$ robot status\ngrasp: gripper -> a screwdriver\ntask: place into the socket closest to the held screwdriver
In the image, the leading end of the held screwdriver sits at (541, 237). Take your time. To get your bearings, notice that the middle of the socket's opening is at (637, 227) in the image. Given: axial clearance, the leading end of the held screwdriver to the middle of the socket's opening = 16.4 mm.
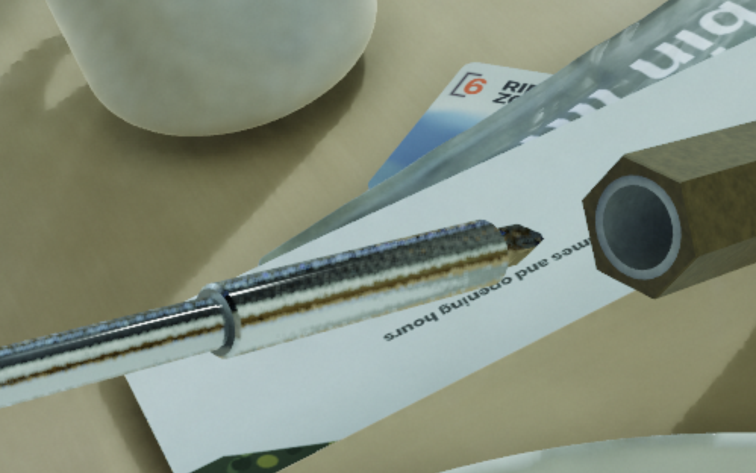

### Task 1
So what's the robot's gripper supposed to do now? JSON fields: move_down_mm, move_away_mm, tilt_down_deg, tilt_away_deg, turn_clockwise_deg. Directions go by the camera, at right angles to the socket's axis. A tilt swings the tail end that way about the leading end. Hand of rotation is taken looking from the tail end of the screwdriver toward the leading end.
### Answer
{"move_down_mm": 2.6, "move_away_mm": -4.3, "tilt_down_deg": 1, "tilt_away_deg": -3, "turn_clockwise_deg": 0}
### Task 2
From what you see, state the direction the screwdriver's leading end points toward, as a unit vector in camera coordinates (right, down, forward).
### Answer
[0.72, -0.19, 0.67]
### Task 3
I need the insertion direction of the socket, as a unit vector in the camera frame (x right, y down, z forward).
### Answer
[0.67, -0.20, 0.72]
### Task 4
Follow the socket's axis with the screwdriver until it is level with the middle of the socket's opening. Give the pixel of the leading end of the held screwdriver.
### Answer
(610, 217)
